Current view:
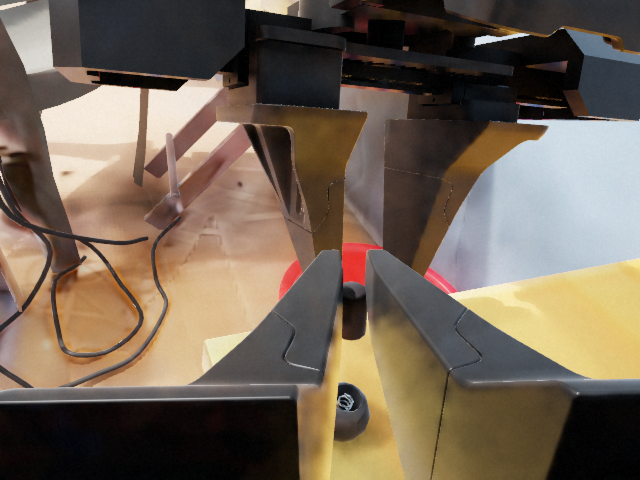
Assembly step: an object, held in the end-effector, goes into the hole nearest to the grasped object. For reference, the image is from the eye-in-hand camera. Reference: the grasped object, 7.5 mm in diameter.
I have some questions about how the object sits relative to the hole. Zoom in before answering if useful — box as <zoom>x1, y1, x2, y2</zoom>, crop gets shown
<zoom>190, 210, 460, 480</zoom>
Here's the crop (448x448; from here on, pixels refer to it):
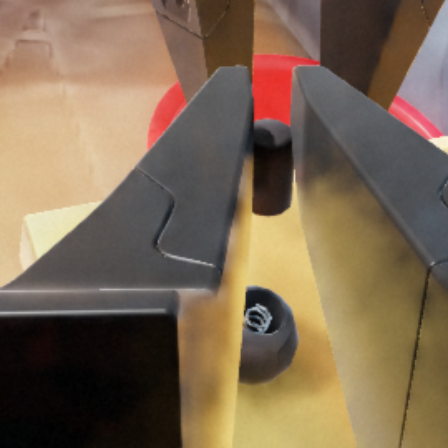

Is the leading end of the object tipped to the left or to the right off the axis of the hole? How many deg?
14° right

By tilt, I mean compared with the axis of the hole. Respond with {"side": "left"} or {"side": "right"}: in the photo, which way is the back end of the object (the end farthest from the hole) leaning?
{"side": "left"}

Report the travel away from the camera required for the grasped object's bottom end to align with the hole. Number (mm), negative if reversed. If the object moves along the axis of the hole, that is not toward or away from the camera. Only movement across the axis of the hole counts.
8.8

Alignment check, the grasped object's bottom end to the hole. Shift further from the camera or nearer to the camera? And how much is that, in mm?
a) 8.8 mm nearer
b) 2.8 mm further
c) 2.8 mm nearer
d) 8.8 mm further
d

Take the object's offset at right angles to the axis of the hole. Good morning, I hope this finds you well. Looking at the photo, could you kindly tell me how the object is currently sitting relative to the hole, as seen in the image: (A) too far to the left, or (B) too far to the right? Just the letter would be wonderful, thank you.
A

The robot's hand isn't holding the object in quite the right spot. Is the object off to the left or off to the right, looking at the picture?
It's off to the left.
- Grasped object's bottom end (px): (266, 201)
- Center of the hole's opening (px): (260, 311)
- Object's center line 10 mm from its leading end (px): (268, 147)
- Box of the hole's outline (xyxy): [237, 290, 284, 333]
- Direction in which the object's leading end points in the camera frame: [0.00, 0.88, 0.47]
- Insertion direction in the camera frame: [-0.20, 0.79, 0.58]
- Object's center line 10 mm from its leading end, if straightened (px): (283, 154)
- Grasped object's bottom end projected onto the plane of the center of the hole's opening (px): (218, 337)
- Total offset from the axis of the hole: 10.4 mm
